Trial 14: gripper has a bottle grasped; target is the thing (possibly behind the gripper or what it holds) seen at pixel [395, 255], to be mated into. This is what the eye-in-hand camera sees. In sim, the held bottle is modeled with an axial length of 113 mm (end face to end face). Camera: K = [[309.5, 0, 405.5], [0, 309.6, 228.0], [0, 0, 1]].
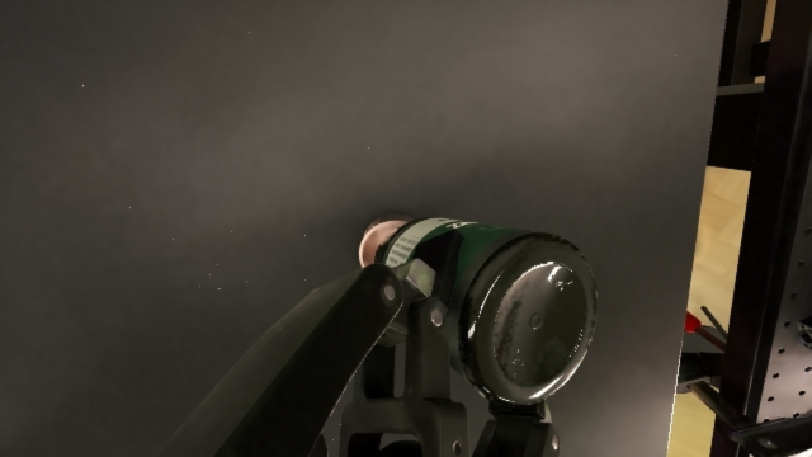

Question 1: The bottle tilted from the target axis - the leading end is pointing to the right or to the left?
left
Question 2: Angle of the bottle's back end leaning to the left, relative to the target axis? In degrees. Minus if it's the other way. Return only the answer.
-23
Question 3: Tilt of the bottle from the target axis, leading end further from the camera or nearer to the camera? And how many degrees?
11 degrees further
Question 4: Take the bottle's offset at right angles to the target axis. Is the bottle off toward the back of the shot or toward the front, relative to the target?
Toward the front
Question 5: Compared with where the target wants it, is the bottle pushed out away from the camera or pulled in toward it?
Pulled in
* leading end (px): (407, 260)
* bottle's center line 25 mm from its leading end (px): (424, 268)
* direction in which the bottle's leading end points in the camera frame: [-0.42, -0.10, 0.90]
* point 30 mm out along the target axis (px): (396, 274)
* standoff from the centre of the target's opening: 15.1 mm
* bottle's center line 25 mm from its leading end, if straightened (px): (409, 278)
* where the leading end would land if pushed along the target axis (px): (406, 252)
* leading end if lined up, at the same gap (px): (395, 264)
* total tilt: 25 degrees
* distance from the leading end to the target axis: 8.2 mm
